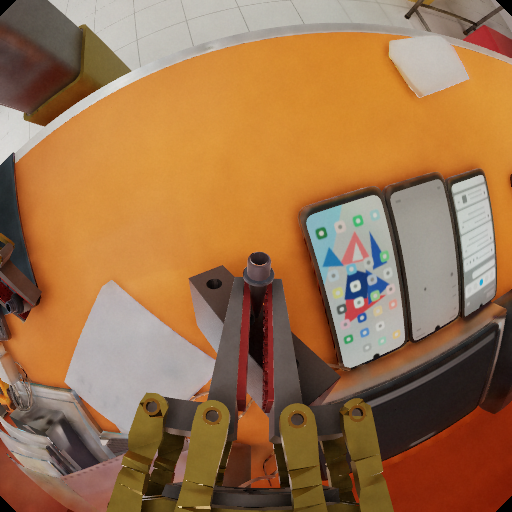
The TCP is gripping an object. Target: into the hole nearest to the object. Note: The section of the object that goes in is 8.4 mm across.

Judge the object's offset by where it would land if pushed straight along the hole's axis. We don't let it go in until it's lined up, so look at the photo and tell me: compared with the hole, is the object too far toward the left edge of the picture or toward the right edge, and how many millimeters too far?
Toward the right edge, 5.6 mm
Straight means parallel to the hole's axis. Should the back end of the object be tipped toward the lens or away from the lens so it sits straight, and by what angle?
Away from the lens, 7°
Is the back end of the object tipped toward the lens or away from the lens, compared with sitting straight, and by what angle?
Toward the lens, 7°
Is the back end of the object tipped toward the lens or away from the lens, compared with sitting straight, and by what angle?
Toward the lens, 7°
